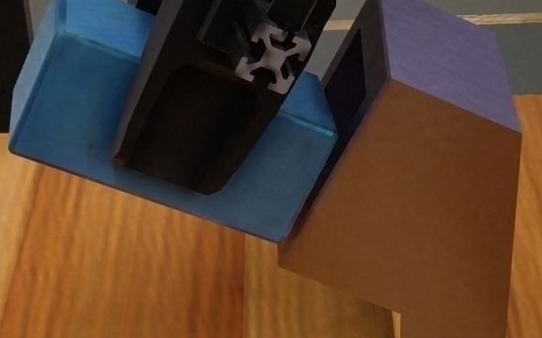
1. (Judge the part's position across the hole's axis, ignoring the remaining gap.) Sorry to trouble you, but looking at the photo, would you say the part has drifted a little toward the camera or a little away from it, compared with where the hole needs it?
toward

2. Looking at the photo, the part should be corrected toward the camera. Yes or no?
No

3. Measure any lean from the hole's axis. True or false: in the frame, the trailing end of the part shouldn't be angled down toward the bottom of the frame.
True

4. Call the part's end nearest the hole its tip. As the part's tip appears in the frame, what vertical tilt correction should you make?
Tip tilted down

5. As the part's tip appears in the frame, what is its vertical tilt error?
Tip tilted up

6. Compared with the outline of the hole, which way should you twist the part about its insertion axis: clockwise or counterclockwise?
Twist it clockwise.

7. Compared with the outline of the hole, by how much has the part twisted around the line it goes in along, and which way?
Anticlockwise, 7°.

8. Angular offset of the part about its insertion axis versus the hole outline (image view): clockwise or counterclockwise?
counterclockwise

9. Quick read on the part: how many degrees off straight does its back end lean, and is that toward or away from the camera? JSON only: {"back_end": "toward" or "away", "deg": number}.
{"back_end": "toward", "deg": 5}

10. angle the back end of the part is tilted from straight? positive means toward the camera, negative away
+5°

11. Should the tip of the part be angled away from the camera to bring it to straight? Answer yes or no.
no

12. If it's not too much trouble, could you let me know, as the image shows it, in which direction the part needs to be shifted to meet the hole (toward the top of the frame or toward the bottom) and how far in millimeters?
Toward the top of the frame, 11.0 mm

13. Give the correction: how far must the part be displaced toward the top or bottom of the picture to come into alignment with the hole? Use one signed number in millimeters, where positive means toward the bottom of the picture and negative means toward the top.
-11.0 mm

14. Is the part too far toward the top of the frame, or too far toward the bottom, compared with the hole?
Too far toward the bottom
